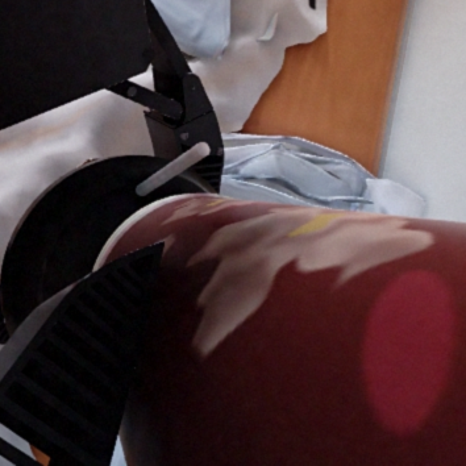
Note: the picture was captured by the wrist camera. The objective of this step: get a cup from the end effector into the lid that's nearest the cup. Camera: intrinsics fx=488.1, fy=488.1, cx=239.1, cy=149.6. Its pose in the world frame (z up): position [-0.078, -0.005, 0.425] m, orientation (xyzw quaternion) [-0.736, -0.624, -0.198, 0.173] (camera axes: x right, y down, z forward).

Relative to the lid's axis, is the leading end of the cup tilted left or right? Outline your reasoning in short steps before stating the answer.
Leading end at [187, 291]
50 mm back along its center line: [260, 350]
If it were straight, that would be at [274, 342]
The difference has a component of 14.5 px left
At about 3.63 px/mm, that's 14.5 / 3.63 = 4.0 mm
Its rear end leans asin(4.0 / 50) = 5° that way, so its leading end points right
So: right

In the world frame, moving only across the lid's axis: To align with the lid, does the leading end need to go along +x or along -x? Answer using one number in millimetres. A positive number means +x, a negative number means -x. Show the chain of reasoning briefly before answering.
Move right ≈ -6.3 mm, along [0.17, 0.99, 0.00]
Move down in the image ≈ 1.4 mm, along [0.99, -0.17, 0.00]
x: -6.3 × 0.17 + 1.4 × 0.99 = 0.3 mm
So: 0.3

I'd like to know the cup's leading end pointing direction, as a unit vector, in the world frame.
[-0.01, 0.08, -1.00]

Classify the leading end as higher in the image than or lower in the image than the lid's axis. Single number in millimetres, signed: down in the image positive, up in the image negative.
-1.4

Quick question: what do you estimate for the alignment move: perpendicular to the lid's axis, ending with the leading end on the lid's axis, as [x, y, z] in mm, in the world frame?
[0.3, -6.5, 0.0]

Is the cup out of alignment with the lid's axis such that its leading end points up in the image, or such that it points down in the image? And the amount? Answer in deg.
1° up

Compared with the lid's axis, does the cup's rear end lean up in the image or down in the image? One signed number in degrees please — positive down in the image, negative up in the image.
1

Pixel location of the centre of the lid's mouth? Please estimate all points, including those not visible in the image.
[143, 281]

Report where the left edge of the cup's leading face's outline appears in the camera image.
[85, 304]

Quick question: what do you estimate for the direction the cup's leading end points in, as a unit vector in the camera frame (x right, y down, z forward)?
[-0.44, -0.02, 0.90]

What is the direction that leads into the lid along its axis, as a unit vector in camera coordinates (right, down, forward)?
[-0.51, 0.01, 0.86]

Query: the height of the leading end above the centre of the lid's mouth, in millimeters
24.4

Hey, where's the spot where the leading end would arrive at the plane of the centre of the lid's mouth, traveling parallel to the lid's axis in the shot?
[160, 275]

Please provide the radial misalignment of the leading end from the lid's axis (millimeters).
6.5
